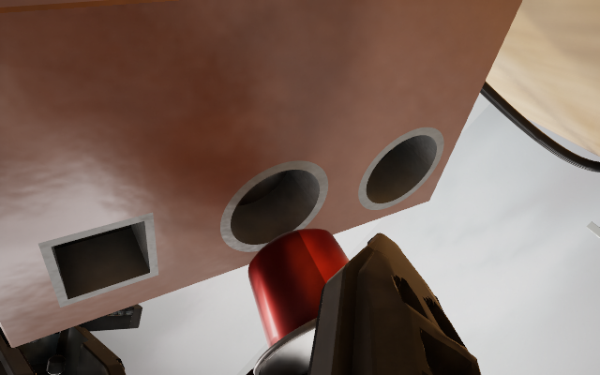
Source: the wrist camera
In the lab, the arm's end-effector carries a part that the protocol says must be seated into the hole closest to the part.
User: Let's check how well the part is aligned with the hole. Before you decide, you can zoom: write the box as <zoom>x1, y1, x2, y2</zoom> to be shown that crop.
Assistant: <zoom>170, 100, 420, 350</zoom>
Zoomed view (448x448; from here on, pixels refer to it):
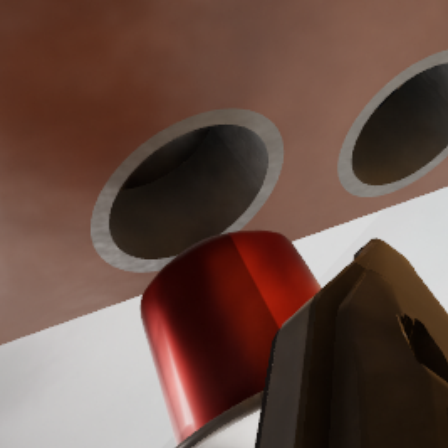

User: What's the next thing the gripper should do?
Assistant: Tilt the part's back end 8° to the right and 5° nearer to the camera, pivoting on its leading end. Move the part 0.003 m to the right and 0.003 m further from the camera. Then guide it straight in.
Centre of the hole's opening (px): (191, 195)
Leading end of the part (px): (207, 256)
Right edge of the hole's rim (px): (265, 144)
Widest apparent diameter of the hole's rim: 180 px
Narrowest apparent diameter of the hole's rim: 105 px
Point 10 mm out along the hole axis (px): (222, 240)
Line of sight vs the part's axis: 64°
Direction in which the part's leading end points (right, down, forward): [-0.39, -0.76, 0.52]
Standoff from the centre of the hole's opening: 0.013 m
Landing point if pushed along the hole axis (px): (167, 196)
